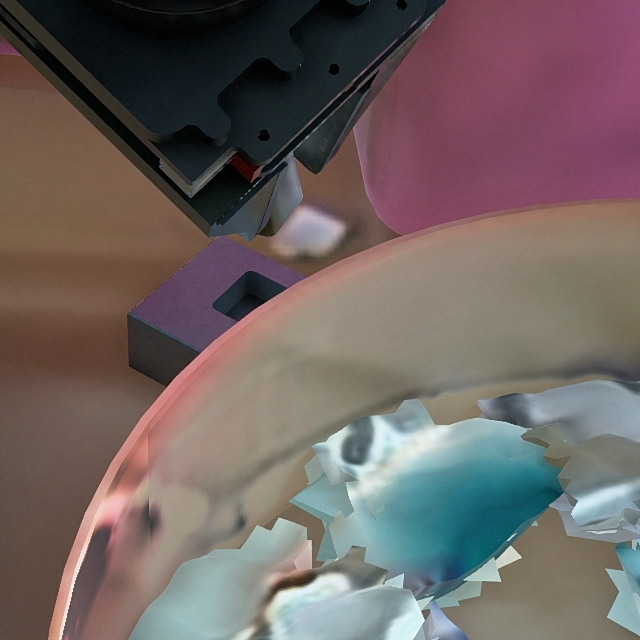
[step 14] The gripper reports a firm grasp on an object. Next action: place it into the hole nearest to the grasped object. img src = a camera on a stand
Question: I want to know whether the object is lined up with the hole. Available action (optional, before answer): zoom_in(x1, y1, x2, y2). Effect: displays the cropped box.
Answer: zoom_in(120, 80, 410, 370)
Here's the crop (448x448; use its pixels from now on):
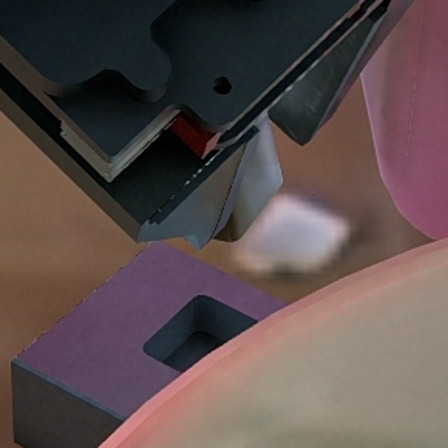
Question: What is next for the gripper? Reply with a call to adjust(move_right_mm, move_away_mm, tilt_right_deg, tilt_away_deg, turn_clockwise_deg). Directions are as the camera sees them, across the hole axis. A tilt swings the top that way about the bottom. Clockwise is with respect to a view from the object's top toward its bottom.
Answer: adjust(2.9, -0.6, 13, -4, 3)
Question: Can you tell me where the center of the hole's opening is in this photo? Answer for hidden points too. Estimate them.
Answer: [219, 346]
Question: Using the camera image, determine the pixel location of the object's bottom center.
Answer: [210, 200]
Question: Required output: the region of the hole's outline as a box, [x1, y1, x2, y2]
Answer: [135, 291, 302, 403]
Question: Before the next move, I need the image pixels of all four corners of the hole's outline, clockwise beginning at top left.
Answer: [135, 349], [200, 291], [302, 342], [239, 403]
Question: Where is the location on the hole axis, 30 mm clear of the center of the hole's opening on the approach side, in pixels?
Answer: [226, 219]
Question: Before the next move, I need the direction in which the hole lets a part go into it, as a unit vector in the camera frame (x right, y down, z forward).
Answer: [-0.06, 0.73, 0.68]
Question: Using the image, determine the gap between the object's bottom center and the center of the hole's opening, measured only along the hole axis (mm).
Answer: 33 mm
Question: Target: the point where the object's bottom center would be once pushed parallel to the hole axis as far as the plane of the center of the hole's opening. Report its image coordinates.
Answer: [203, 343]
